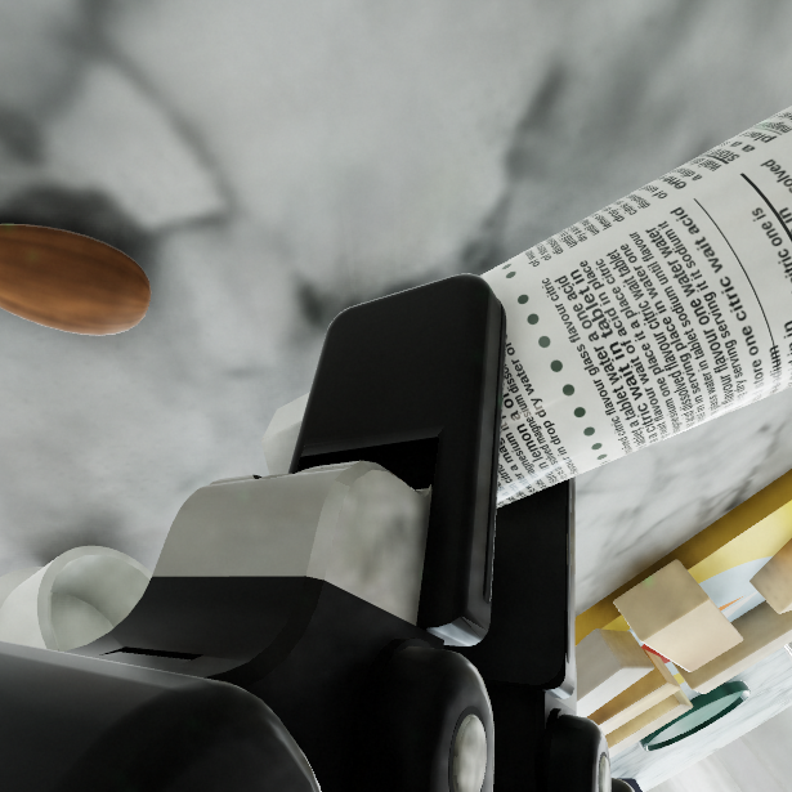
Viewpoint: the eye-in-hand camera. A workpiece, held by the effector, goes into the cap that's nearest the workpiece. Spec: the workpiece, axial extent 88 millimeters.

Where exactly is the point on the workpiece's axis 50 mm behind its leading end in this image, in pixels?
[640, 324]

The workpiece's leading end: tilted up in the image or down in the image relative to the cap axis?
Up

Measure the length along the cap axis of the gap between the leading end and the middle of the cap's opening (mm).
39.8 mm

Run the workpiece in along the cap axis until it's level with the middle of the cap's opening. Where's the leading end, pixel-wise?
[115, 627]

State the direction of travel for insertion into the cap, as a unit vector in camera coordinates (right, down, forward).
[-0.80, 0.60, 0.11]

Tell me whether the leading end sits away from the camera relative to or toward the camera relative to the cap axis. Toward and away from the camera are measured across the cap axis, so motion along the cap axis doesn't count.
Toward

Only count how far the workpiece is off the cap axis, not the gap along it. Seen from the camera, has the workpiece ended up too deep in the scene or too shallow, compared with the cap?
Too shallow

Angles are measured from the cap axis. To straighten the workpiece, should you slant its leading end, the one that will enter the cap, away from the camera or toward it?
toward

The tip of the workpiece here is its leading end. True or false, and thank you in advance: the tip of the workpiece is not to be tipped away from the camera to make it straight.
True

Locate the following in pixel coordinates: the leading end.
[312, 480]

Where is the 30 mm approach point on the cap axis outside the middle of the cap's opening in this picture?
[264, 514]

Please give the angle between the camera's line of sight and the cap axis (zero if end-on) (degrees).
51.7°

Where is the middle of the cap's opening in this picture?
[120, 622]
